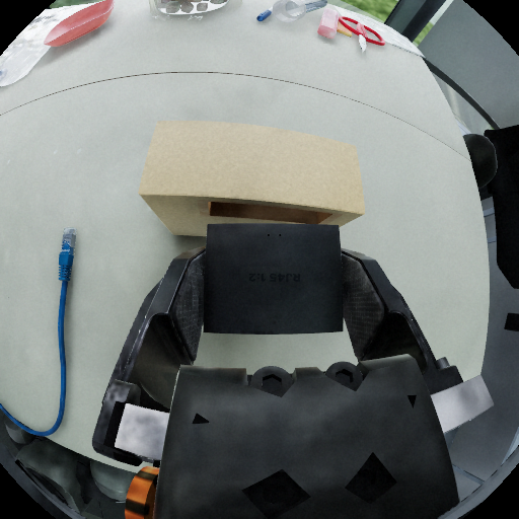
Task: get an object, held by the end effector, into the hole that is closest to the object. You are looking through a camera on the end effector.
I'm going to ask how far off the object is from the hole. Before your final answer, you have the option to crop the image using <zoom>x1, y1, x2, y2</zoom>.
<zoom>140, 160, 380, 400</zoom>
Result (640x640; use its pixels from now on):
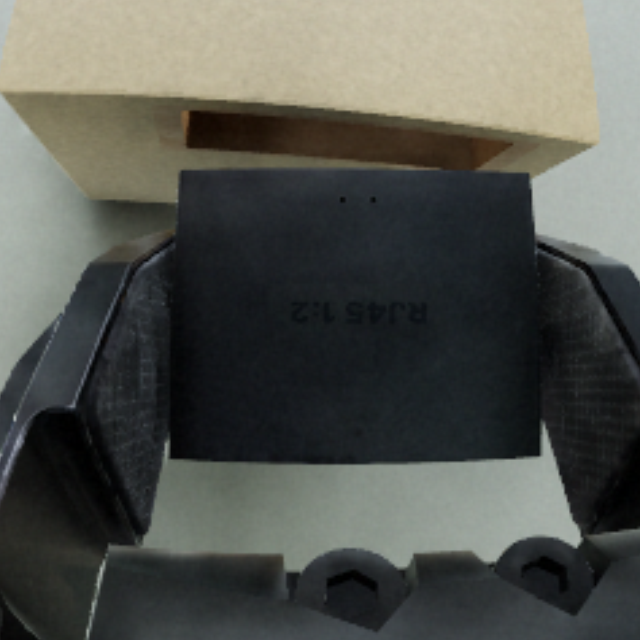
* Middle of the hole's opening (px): (345, 142)

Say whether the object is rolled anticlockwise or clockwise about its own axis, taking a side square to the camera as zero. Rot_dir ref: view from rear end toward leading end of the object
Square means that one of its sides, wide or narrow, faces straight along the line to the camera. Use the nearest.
Clockwise
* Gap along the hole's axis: 8.7 mm

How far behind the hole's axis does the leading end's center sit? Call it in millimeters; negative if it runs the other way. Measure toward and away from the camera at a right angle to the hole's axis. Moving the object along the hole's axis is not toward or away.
-2.7
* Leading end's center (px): (354, 186)
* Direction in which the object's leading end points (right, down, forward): [0.01, -0.98, 0.19]

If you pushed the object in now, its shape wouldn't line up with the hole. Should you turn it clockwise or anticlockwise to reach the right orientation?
Turn it clockwise.

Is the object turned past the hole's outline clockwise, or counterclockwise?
counterclockwise

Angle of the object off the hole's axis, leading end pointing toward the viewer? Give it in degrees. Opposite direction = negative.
-3

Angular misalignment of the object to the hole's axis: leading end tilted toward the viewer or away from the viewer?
Away
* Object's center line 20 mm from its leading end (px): (355, 305)
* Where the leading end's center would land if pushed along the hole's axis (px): (355, 137)
